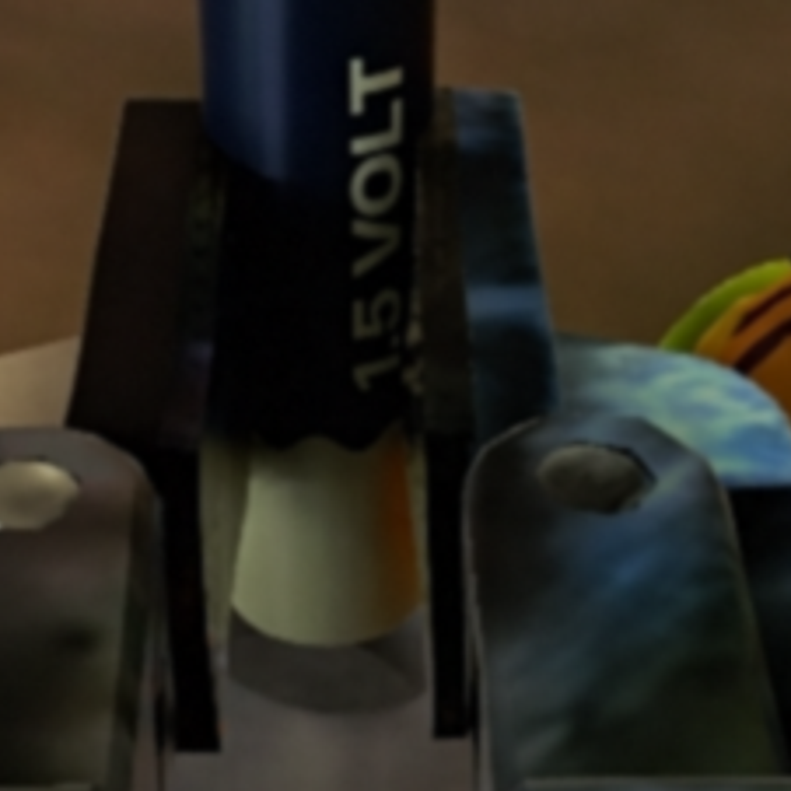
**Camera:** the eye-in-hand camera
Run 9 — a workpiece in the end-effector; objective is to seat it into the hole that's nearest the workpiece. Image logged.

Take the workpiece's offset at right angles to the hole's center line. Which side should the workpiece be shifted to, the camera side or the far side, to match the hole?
The far side, 0.7 mm.
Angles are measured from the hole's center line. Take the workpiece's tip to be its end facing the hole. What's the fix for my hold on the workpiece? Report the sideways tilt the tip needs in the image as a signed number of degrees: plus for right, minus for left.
-10.2°
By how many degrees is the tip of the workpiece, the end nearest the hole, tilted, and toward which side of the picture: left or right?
10.2° to the right
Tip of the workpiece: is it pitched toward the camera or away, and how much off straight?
Toward, 2.8°
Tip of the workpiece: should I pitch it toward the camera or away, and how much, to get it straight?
Away, 2.8°
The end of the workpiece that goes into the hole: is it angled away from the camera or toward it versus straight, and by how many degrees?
Toward the camera, 2.8°
